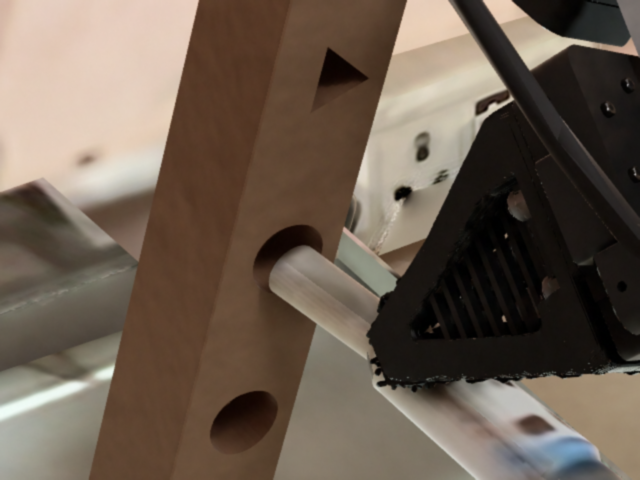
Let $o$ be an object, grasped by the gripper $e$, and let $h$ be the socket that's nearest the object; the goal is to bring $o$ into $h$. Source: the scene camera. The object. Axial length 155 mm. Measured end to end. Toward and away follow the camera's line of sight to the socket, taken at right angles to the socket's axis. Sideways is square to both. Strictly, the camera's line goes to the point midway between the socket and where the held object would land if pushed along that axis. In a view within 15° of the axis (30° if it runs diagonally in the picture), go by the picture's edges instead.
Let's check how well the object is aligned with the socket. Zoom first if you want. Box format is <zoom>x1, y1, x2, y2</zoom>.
<zoom>240, 200, 420, 380</zoom>
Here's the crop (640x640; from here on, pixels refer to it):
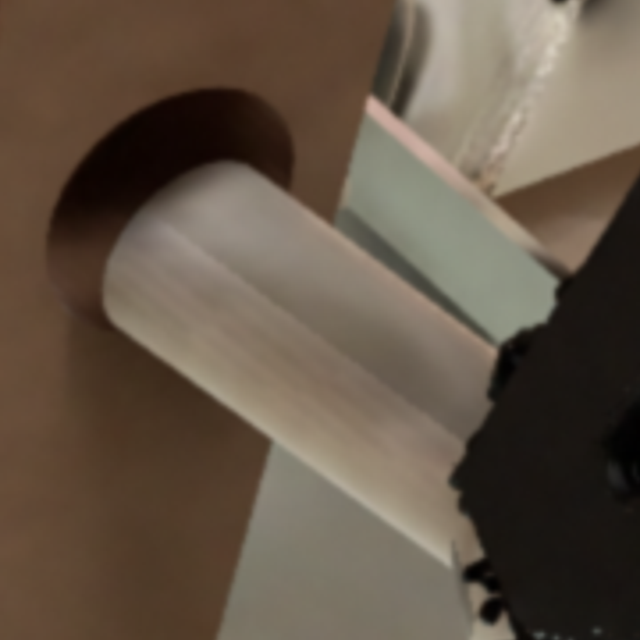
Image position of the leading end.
(183, 245)
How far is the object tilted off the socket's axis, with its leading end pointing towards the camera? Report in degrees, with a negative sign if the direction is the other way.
7
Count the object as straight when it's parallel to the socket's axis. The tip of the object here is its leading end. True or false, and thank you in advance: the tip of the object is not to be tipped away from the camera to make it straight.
False
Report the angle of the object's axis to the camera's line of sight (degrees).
54 degrees
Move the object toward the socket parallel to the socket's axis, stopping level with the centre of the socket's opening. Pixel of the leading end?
(164, 227)
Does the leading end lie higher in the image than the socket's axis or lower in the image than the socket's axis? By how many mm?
Lower, 1.5 mm
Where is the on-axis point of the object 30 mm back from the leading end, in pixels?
(432, 448)
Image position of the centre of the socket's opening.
(170, 207)
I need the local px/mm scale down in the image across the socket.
12.8
